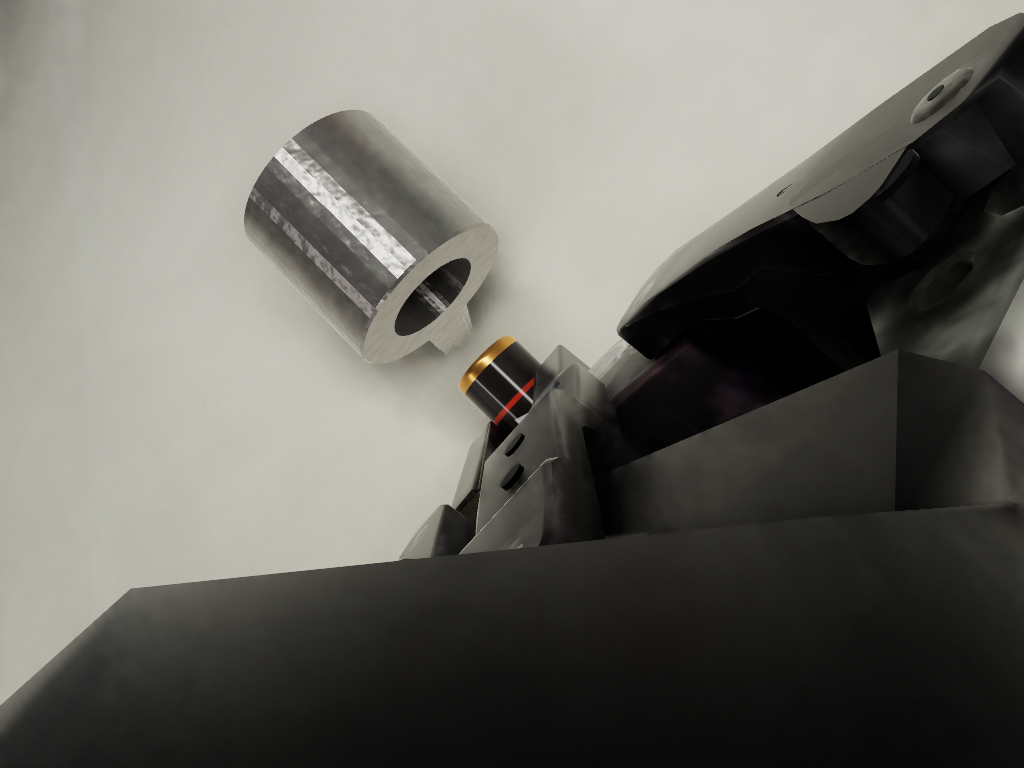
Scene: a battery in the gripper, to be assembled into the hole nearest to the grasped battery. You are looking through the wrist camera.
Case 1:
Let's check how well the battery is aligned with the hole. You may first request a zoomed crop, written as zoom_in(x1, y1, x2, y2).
zoom_in(300, 180, 550, 430)
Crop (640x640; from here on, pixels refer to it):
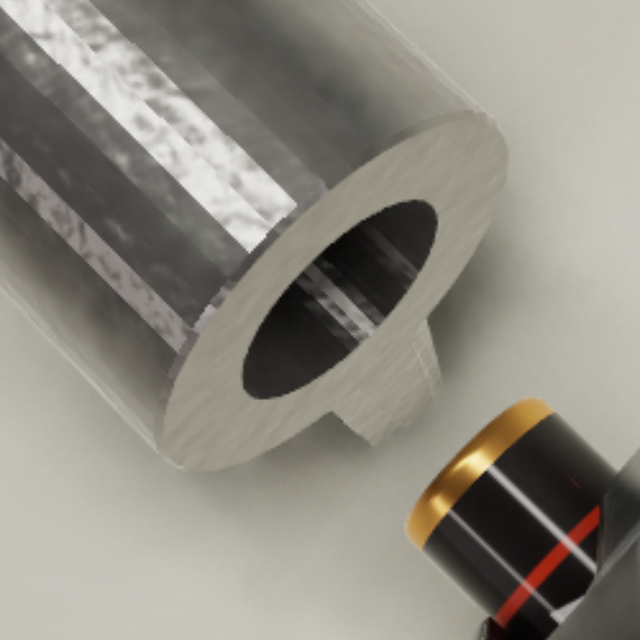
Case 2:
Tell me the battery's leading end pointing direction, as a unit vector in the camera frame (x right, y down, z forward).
[-0.71, -0.69, 0.10]
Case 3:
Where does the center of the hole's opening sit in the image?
(341, 301)
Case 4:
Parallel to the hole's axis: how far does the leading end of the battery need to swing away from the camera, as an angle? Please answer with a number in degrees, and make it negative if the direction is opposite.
7
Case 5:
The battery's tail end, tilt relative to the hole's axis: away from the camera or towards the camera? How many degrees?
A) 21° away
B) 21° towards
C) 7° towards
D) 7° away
D
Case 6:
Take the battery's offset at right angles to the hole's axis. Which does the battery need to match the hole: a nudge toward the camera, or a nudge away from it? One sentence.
It needs a nudge away from the camera.
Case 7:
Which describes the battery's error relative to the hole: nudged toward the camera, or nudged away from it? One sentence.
It's nudged toward the camera.
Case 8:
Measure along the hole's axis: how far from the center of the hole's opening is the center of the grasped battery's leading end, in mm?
16 mm
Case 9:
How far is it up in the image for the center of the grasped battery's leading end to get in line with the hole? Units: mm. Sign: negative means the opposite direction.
2
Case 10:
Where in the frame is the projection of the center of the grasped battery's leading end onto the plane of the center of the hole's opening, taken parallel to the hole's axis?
(317, 312)
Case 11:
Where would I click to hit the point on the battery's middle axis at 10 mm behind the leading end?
(566, 557)
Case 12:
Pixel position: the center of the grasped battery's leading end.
(466, 460)
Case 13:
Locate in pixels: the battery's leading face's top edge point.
(536, 388)
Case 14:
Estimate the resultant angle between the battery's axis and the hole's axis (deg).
7
